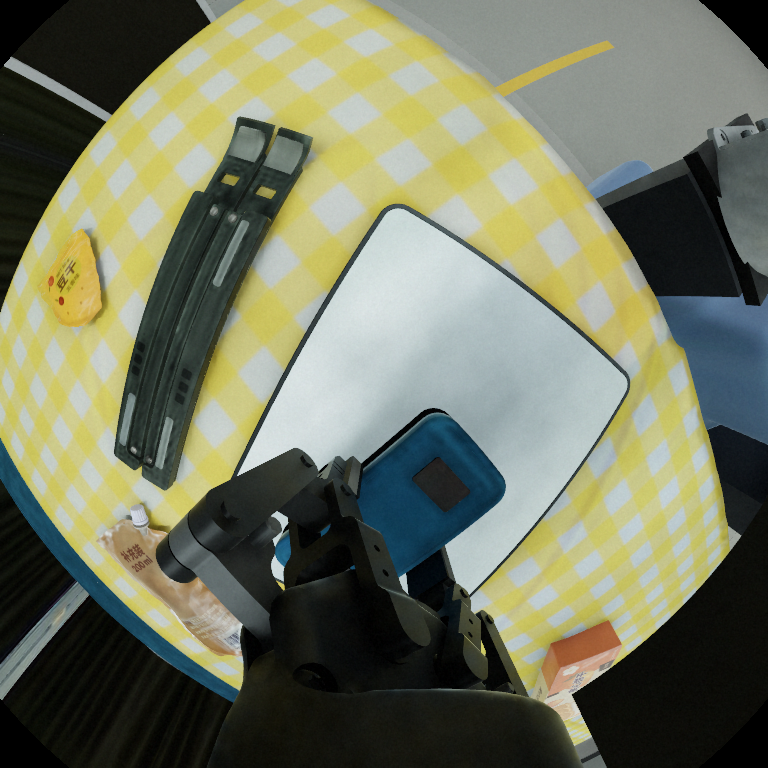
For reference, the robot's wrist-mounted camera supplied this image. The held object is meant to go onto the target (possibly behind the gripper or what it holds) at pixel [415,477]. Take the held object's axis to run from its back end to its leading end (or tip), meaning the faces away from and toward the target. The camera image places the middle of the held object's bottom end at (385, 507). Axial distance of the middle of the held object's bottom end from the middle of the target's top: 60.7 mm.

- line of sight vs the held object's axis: 28.2 degrees
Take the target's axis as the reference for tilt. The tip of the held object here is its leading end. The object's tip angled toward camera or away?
away
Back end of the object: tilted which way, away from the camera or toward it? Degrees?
Toward the camera, 3.7°
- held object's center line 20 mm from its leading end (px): (386, 526)
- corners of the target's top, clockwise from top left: (391, 194), (636, 380), (424, 639), (203, 539)
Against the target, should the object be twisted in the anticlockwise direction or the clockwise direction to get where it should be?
anticlockwise
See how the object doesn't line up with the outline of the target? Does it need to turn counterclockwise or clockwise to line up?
counterclockwise
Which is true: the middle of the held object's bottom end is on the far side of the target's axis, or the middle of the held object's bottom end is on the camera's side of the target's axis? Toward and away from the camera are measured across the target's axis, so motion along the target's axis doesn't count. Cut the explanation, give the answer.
camera's side
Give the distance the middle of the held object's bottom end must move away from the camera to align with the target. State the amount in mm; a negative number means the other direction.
16.4
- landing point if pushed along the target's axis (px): (384, 460)
